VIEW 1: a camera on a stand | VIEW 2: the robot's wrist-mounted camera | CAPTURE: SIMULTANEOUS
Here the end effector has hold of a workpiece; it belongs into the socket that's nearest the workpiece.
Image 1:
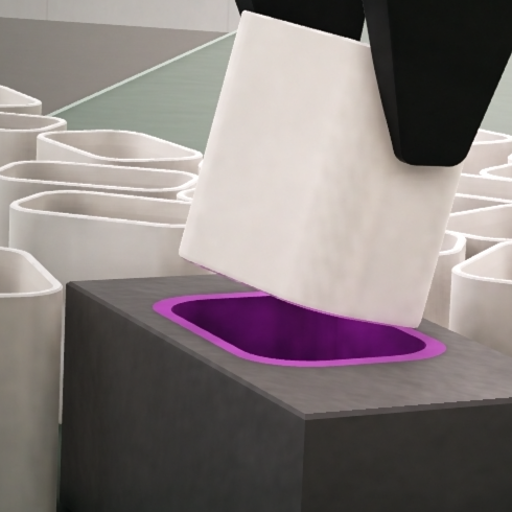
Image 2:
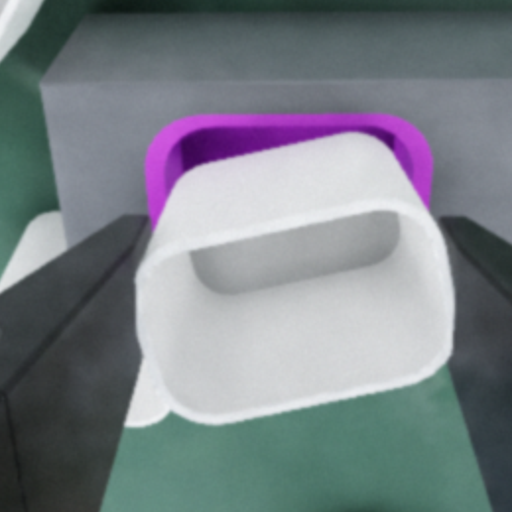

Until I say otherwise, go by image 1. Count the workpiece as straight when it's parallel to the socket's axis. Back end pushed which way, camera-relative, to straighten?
Toward the camera.

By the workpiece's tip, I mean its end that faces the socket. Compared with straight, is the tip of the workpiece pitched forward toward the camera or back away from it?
The tip is pitched forward toward the camera.

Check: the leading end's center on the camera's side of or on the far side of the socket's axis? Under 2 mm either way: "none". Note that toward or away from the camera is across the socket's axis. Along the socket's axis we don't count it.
none

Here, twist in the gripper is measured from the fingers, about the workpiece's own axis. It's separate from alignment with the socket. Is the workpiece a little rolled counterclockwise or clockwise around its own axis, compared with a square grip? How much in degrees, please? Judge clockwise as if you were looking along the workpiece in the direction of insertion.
counterclockwise, 13°

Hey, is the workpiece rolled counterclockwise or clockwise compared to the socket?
counterclockwise

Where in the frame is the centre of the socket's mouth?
(296, 326)

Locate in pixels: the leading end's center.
(296, 292)

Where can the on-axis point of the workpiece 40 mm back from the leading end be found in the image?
(360, 54)

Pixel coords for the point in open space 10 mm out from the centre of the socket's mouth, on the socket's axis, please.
(298, 266)

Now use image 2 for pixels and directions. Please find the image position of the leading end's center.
(290, 217)

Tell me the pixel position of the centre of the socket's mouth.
(289, 200)

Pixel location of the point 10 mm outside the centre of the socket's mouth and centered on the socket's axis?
(290, 229)

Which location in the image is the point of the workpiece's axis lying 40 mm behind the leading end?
(295, 310)

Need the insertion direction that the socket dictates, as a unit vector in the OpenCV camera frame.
[-0.02, -0.48, 0.88]

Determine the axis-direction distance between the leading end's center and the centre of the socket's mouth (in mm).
5.7 mm

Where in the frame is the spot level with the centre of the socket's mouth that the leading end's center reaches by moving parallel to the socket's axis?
(289, 202)

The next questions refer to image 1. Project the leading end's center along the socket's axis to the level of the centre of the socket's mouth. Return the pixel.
(294, 326)
